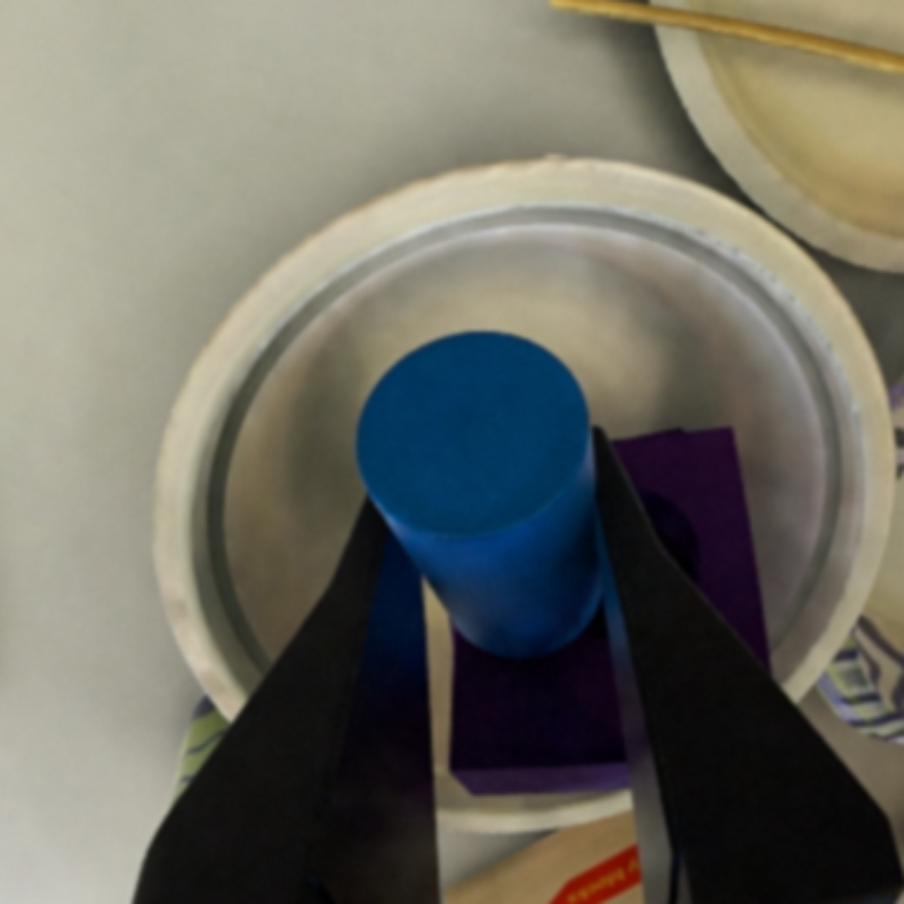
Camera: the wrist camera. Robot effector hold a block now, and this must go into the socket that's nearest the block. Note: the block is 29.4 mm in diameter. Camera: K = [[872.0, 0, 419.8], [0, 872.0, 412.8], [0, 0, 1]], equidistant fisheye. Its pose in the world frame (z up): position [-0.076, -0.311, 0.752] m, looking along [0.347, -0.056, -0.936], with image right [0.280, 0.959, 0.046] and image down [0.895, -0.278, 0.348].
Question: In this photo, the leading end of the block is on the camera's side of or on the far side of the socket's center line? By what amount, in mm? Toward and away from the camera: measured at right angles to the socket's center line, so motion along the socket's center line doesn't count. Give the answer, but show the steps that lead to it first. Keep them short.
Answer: Leading end at (522,581), socket at (615,558)
Gap along the axis ≈ 3.4 mm
Pushed straight in, it lands at (525,588)
Its miss has a component of 7.7 px towards the camera
Scale that way ≈ 4.77 px/mm
Offset = 7.7 / 4.77 = 1.6 mm
Answer: 1.6 mm to the camera's side
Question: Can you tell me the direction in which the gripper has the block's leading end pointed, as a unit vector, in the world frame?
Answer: [0.79, 0.02, -0.61]
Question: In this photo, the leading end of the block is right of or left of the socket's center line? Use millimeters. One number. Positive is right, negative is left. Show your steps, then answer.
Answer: Leading end at (522,581), socket at (615,558)
Gap along the axis ≈ 3.4 mm
Pushed straight in, it lands at (525,588)
Its miss has a component of 94.7 px left
Scale that way ≈ 5.37 px/mm
Offset = 94.7 / 5.37 = 17.6 mm
Answer: -17.6
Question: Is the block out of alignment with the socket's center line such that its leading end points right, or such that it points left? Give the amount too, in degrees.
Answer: 1 degree left
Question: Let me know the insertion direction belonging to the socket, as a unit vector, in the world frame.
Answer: [0.86, 0.03, -0.50]
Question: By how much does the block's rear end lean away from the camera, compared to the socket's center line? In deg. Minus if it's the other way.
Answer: -7
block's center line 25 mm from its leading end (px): (505,530)
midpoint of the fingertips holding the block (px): (503,468)
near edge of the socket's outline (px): (635,635)
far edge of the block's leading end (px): (507,509)
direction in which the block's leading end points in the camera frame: [0.21, 0.49, 0.84]
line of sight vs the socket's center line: 27 degrees
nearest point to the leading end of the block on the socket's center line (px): (614,550)
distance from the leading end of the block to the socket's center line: 17.7 mm
